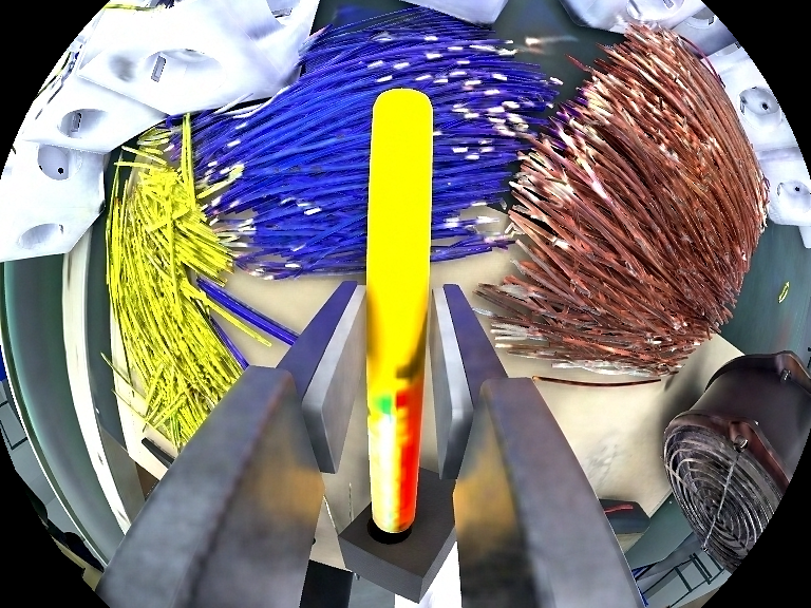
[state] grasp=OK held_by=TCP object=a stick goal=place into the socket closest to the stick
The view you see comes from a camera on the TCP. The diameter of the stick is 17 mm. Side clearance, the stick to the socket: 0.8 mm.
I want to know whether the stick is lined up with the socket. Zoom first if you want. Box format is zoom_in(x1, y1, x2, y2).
zoom_in(300, 398, 510, 608)
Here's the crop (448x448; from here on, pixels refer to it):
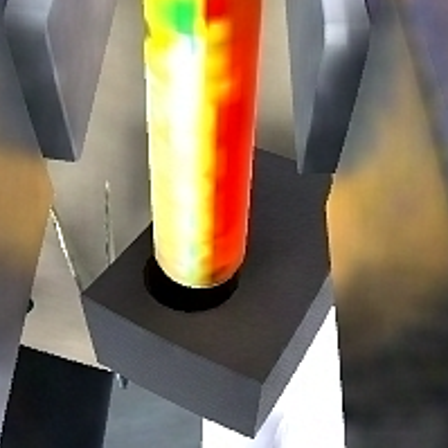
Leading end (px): (199, 258)
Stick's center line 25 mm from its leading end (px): (200, 173)
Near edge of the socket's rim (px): (191, 312)
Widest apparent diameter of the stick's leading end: 84 px
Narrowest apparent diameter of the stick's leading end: 61 px
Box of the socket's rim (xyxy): [143, 240, 239, 311]
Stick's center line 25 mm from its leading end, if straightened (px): (198, 175)
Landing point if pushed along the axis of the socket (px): (199, 266)
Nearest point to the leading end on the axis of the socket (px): (191, 266)
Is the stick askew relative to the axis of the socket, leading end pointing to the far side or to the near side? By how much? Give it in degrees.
1° to the near side
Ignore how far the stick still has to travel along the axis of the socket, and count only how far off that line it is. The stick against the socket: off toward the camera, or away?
away
